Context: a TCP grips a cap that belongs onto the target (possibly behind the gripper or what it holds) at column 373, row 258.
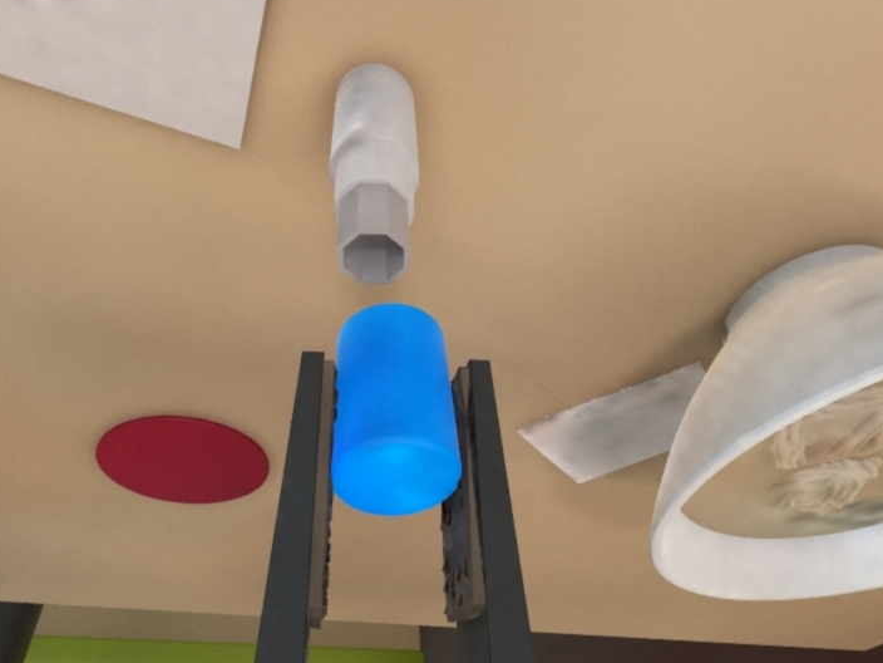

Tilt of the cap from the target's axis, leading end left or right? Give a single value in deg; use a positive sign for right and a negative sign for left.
-1

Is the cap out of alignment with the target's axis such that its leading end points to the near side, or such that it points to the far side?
Far side

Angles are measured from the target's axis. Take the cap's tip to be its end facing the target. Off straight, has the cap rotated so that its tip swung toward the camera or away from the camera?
Away from the camera

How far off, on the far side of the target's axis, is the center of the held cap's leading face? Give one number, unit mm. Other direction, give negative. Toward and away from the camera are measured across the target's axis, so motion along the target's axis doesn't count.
3.3

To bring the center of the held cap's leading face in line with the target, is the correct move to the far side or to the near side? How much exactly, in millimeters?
3.3 mm to the near side

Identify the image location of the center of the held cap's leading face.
(391, 344)

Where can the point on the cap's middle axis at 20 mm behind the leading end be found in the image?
(393, 411)

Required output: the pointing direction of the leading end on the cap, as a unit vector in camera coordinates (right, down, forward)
[-0.10, -0.68, 0.72]

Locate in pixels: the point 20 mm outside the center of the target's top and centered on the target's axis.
(373, 316)

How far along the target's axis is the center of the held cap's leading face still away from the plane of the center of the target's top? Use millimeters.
25.6 mm

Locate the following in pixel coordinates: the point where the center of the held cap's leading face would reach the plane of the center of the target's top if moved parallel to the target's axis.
(390, 268)
